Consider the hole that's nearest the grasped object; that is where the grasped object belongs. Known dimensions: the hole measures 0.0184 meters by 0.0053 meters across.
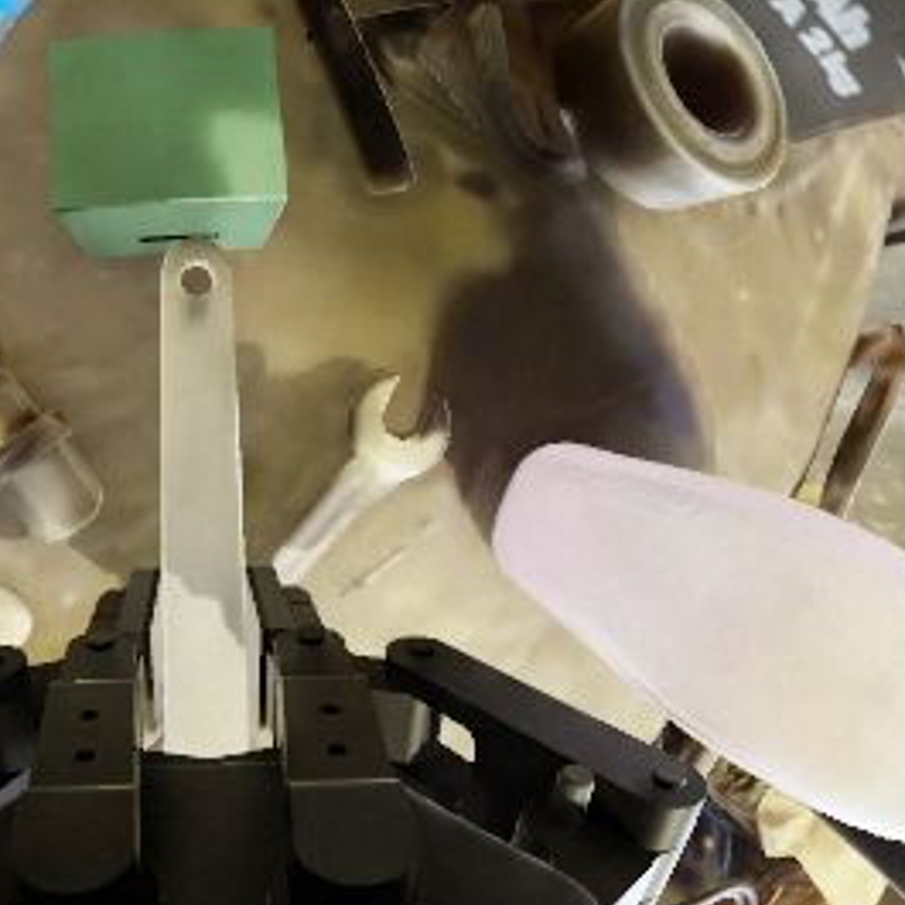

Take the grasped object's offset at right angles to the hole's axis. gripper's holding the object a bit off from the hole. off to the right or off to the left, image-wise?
to the right
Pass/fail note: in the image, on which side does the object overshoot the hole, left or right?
Right
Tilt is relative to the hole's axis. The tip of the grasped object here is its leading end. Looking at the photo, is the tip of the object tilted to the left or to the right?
To the right.
